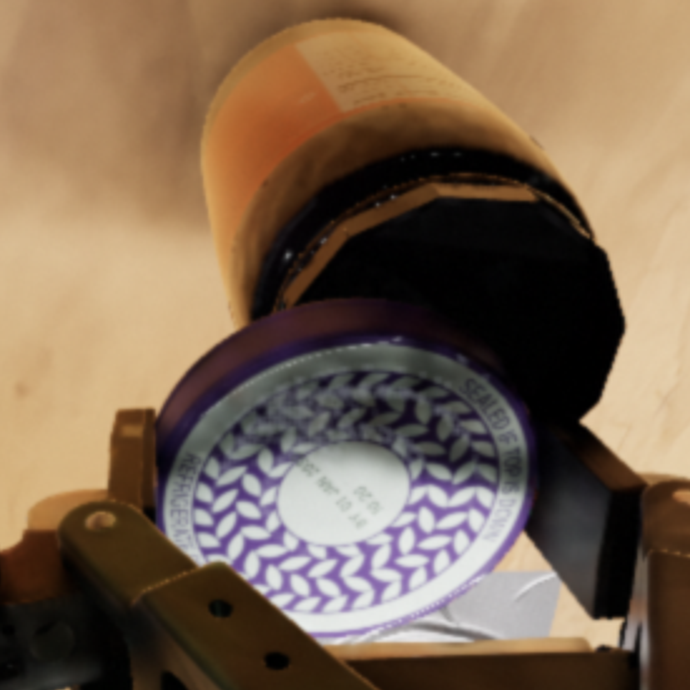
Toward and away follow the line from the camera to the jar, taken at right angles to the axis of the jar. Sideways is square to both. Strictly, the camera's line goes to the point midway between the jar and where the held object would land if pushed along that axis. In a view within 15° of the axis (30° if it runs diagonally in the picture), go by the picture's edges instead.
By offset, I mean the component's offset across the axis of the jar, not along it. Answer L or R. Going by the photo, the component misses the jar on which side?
L
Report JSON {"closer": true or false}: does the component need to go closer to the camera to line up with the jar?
{"closer": true}
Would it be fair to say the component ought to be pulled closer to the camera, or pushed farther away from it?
pulled
